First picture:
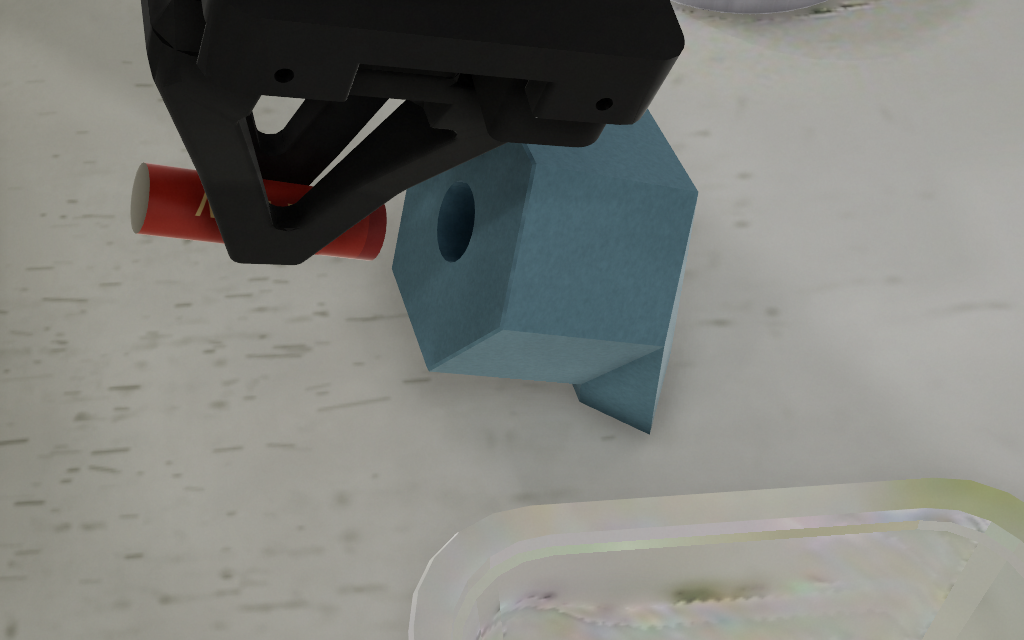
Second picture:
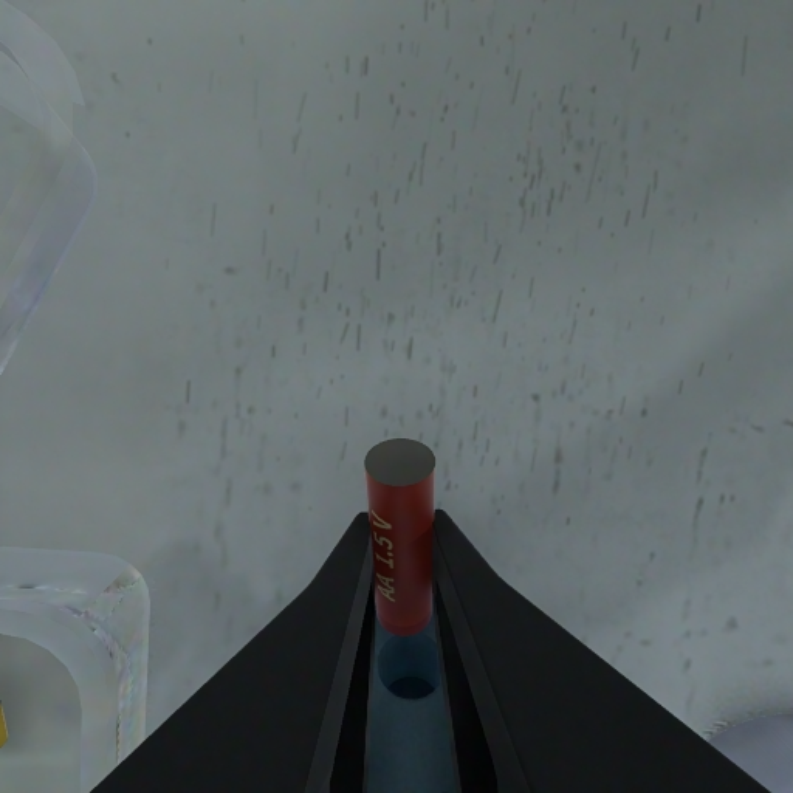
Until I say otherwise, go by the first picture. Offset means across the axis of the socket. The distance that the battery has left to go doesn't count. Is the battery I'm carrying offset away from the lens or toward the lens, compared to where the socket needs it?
It's offset away from the lens.
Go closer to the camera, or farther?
Closer.
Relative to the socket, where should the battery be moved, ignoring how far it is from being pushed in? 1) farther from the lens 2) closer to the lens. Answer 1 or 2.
2
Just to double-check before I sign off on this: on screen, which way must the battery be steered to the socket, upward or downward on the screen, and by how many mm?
Upward, 4 mm
